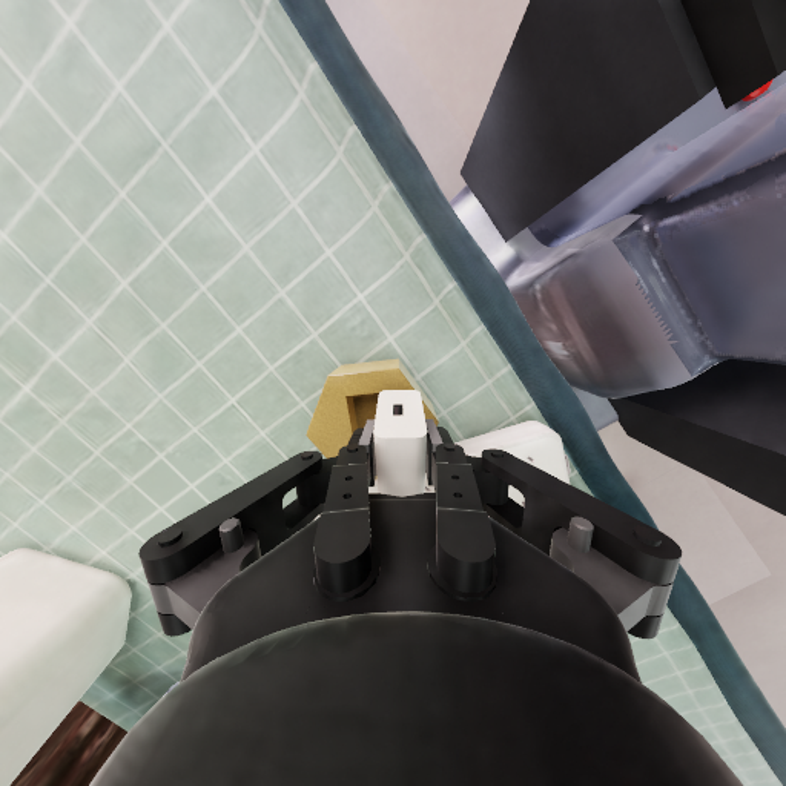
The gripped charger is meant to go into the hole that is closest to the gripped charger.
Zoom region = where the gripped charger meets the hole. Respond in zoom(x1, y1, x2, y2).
zoom(290, 320, 480, 510)
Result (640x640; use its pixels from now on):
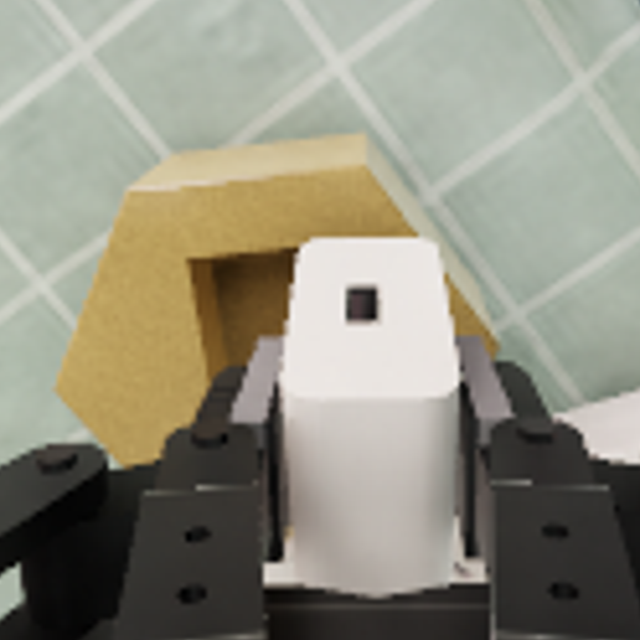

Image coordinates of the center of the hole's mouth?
(272, 369)

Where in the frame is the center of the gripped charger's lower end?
(369, 347)

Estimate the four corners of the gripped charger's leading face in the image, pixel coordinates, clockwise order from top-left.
(309, 238), (426, 236), (422, 443), (319, 444)

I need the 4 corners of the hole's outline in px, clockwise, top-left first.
(186, 258), (324, 244), (353, 472), (225, 484)

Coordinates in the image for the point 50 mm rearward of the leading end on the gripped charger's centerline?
(372, 532)

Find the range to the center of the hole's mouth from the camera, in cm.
18.6 cm

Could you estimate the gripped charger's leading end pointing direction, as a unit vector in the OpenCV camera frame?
[0.02, -0.45, 0.89]

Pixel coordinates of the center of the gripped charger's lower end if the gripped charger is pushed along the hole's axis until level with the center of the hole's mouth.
(369, 335)

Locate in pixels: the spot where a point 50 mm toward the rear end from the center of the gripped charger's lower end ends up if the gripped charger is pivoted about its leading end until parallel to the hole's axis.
(369, 478)

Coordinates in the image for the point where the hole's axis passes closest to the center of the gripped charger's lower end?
(269, 382)

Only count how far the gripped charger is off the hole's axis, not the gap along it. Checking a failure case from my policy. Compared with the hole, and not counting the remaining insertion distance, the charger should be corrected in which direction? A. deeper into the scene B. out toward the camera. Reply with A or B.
A

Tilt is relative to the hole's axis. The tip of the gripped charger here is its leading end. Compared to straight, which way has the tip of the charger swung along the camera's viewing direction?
Toward the camera

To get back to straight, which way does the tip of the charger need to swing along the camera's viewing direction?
Away from the camera

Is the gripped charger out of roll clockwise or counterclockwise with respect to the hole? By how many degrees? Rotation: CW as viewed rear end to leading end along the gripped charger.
Clockwise, 5.4°

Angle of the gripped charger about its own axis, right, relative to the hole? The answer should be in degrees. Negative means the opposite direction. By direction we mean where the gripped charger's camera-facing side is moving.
5.4

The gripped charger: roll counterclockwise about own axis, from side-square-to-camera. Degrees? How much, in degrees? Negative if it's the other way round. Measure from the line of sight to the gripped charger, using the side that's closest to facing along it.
-0.1

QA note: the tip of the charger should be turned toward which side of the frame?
Right

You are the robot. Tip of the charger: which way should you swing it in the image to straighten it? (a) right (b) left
a
